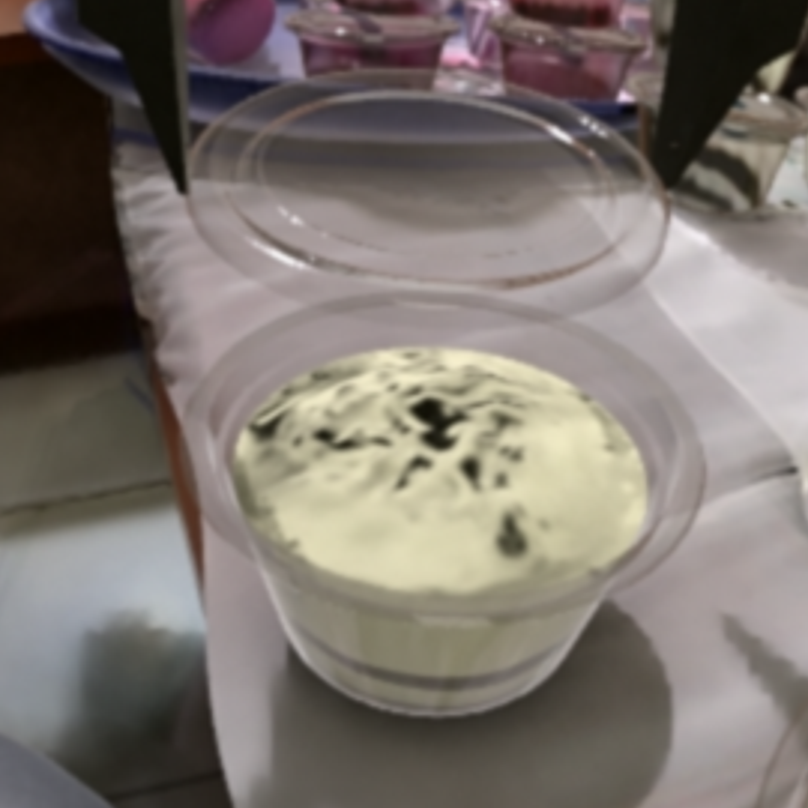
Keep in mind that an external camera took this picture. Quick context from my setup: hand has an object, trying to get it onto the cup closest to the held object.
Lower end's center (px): [429, 177]
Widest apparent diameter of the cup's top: 529 px
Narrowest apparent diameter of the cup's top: 328 px
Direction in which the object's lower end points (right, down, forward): [-0.10, 0.73, 0.68]
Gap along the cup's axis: 0.0255 m
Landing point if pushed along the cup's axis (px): [420, 309]
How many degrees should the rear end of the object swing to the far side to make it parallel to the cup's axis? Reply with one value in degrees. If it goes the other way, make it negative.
9
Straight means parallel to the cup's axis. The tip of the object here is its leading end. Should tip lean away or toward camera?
toward
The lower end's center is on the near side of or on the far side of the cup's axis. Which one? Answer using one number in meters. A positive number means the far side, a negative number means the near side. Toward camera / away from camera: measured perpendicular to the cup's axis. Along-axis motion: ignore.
0.0314
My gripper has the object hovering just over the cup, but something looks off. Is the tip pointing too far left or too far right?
Too far left.
